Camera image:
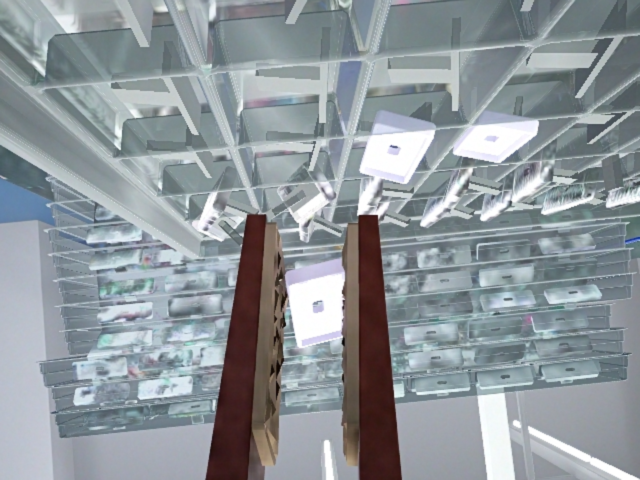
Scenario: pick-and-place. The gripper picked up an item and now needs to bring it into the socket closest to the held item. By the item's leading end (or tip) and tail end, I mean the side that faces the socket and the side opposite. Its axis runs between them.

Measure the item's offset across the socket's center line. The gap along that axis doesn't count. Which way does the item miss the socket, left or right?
right
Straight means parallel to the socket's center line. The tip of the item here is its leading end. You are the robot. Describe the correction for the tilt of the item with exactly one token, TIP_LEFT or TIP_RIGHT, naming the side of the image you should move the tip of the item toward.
TIP_RIGHT
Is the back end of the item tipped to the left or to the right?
right
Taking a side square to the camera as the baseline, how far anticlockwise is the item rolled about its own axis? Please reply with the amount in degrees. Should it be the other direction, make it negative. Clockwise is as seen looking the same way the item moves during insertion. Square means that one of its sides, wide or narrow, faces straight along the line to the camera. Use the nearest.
-4
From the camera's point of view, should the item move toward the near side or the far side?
Toward the near side.
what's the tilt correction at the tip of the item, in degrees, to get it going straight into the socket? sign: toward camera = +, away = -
+22°
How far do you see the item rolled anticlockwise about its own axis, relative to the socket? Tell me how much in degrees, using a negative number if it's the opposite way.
-1
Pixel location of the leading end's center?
[316, 300]
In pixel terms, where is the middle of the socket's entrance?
[292, 166]
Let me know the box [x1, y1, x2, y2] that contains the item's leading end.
[283, 256, 343, 336]
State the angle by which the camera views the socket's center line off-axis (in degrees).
78
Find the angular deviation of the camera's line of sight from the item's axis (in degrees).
66
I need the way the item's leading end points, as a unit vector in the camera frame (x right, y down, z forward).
[-0.25, -0.85, 0.47]
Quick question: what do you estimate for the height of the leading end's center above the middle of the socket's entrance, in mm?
30
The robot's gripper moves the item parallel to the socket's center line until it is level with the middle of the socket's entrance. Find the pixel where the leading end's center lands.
[303, 167]
